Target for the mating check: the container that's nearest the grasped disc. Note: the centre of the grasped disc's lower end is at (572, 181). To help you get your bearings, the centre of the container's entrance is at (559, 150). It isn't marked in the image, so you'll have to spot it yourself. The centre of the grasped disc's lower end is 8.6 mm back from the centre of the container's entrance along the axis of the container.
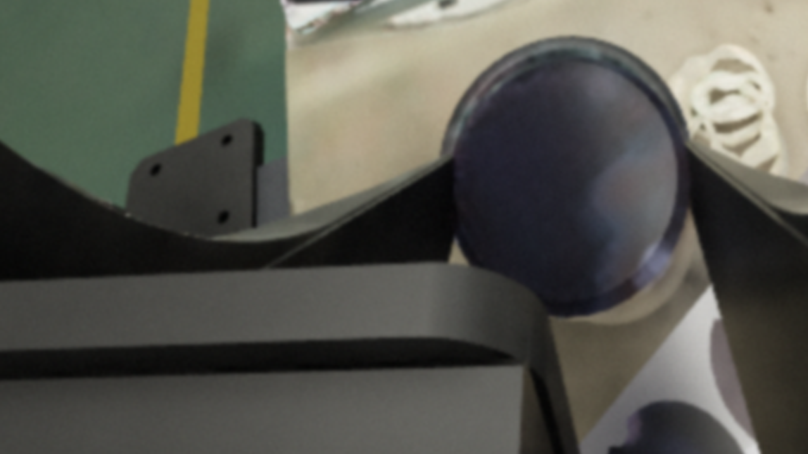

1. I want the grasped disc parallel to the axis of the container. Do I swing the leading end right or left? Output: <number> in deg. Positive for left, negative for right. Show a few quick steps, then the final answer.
Leading end at (572, 181)
10 mm back along its center line: (564, 171)
If it were straight, that would be at (564, 170)
The difference has a component of 0.3 px left
At about 4.1 px/mm, that's 0.3 / 4.1 = 0.1 mm
Its back end leans asin(0.1 / 10) = 1° that way, so its leading end points right
Answer: 1
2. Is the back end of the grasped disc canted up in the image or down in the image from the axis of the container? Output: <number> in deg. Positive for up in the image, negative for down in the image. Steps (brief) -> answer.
Leading end at (572, 181)
10 mm back along its center line: (564, 171)
If it were straight, that would be at (564, 170)
The difference has a component of 0.7 px down in the image
At about 4.36 px/mm, that's 0.7 / 4.36 = 0.2 mm
Its back end leans asin(0.2 / 10) = 1° that way, so its leading end points up in the image
Answer: -1
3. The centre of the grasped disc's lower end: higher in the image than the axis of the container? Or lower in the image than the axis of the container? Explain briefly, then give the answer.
Leading end at (572, 181), container at (559, 150)
Gap along the axis ≈ 8.6 mm
Pushed straight in, it lands at (578, 189)
Its miss has a component of 40.0 px down in the image
Scale that way ≈ 3.83 px/mm
Offset = 40.0 / 3.83 = 10.4 mm
Answer: Lower
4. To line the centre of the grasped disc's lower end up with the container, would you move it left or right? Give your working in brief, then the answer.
Leading end at (572, 181), container at (559, 150)
Gap along the axis ≈ 8.6 mm
Pushed straight in, it lands at (578, 189)
Its miss has a component of 17.8 px right
Scale that way ≈ 3.62 px/mm
Offset = 17.8 / 3.62 = 4.9 mm
Answer: Left
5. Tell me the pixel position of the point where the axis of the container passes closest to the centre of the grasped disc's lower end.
(552, 141)
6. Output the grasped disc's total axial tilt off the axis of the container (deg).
1
